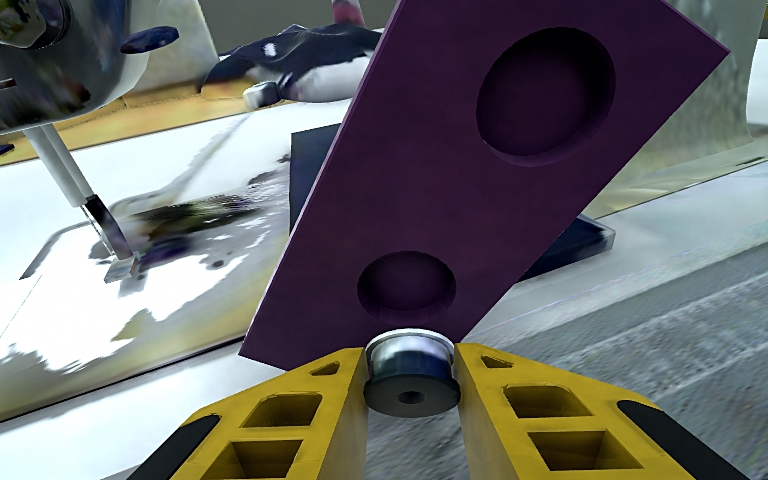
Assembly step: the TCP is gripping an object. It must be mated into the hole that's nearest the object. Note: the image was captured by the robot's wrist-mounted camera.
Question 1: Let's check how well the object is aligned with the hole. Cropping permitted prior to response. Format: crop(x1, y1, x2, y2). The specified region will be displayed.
crop(280, 190, 540, 450)
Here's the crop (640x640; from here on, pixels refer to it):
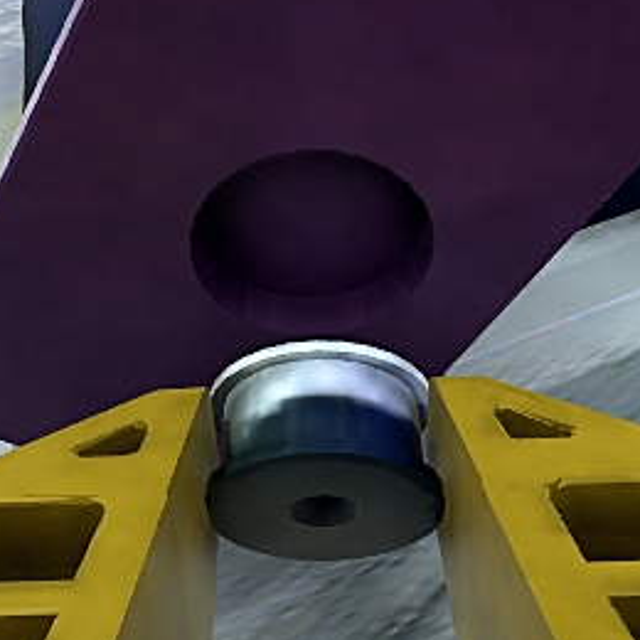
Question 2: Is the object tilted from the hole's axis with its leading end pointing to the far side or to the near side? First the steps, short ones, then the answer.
If it were straight, the object would be seen about 50° from end-on
It's seen about 60° from end-on
Its back end leans 60 - 50 = 10° to the far side, so its leading end points to the near side
Final answer: near side
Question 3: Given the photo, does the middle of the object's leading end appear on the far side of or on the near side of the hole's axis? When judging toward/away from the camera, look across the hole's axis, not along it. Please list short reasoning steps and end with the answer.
Leading end at (320, 404), hole at (311, 249)
Gap along the axis ≈ 19.0 mm
Pushed straight in, it lands at (313, 271)
Its miss has a component of 22.7 px to the far side
Scale that way ≈ 6.54 px/mm
Offset = 22.7 / 6.54 = 3.5 mm
Final answer: far side
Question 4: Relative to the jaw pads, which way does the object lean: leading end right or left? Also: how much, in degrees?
1 degree right
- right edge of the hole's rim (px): (434, 243)
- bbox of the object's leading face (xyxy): [209, 340, 432, 457]
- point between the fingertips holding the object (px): (320, 426)
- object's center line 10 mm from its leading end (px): (323, 503)
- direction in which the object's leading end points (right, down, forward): [0.02, -0.69, 0.73]
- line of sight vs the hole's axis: 41 degrees
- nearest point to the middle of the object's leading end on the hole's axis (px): (318, 380)
